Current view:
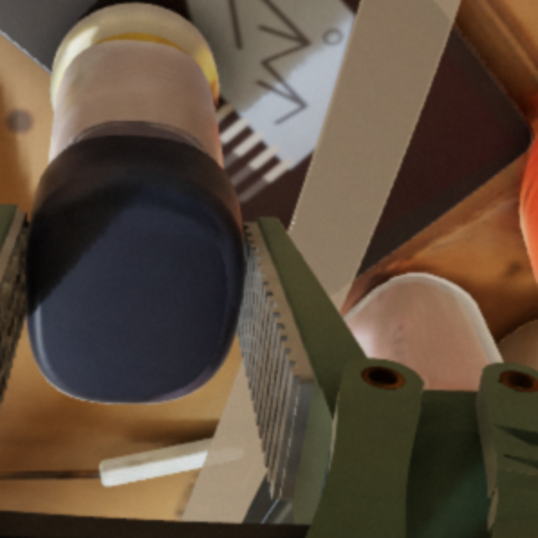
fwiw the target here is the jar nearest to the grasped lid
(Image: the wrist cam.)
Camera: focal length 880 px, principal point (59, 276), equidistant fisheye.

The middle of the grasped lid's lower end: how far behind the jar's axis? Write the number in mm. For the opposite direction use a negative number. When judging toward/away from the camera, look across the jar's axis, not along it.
-4.2

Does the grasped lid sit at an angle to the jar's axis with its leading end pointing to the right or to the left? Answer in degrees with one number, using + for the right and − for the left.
0
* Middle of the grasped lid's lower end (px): (134, 257)
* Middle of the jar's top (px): (135, 220)
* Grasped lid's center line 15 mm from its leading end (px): (134, 302)
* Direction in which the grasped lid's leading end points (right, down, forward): [0.07, -0.63, 0.77]
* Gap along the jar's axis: 19.8 mm
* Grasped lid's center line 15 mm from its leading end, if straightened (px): (135, 302)
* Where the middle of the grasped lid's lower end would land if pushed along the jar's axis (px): (134, 205)
